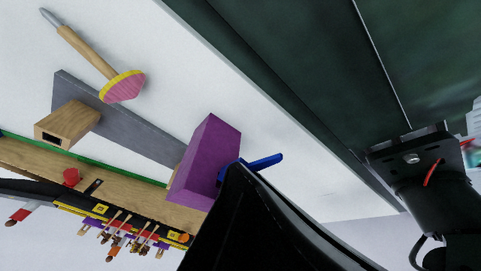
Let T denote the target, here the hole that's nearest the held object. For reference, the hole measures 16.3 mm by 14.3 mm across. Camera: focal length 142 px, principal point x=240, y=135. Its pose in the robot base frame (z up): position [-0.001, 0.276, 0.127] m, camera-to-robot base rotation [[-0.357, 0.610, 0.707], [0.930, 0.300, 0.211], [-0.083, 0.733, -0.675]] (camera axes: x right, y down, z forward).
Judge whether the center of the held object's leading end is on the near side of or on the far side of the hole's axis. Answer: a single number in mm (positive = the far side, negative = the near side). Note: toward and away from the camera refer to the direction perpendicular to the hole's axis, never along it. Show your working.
Leading end at x=225, y=177, hole at x=224, y=182
Gap along the axis ≈ 3.9 mm
Pushed straight in, it lands at x=222, y=178
Its miss has a component of 0.1 px to the near side
Scale that way ≈ 0.88 px/mm
Offset = 0.1 / 0.88 = 0.1 mm
Answer: -0.1
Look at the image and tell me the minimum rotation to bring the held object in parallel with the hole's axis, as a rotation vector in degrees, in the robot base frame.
[0, -1, 0]
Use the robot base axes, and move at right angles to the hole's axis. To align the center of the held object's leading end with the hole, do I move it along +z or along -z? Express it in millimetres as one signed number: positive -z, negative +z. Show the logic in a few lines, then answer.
Move toward the bottom of the picture ≈ 3.6 mm, along [0.22, 0.62, 0.76]
Move to the far side ≈ 0.1 mm, along [0.25, 0.71, -0.65]
z: 3.6 × 0.76 + 0.1 × -0.65 = 2.7 mm
Answer: -2.7
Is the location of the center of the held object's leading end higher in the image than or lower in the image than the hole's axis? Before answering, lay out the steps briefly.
Leading end at x=225, y=177, hole at x=224, y=182
Gap along the axis ≈ 3.9 mm
Pushed straight in, it lands at x=222, y=178
Its miss has a component of 4.0 px toward the top of the picture
Scale that way ≈ 1.13 px/mm
Offset = 4.0 / 1.13 = 3.5 mm
Answer: higher
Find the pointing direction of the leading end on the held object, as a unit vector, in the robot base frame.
[0.94, -0.34, -0.02]
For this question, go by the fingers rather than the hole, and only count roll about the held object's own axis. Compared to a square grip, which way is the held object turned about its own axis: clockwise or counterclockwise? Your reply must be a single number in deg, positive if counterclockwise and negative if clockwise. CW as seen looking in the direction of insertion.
-11
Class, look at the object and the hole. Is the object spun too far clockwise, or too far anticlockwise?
clockwise
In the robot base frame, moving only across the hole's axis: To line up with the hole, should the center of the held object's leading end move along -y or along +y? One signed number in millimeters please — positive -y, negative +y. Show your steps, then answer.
Move toward the bottom of the picture ≈ 3.6 mm, along [0.22, 0.62, 0.76]
Move to the far side ≈ 0.1 mm, along [0.25, 0.71, -0.65]
y: 3.6 × 0.62 + 0.1 × 0.71 = 2.3 mm
Answer: -2.3
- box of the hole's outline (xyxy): [215, 171, 232, 193]
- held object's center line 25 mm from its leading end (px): x=243, y=168
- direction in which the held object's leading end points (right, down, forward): [-0.65, 0.46, 0.61]
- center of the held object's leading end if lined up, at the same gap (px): x=226, y=181
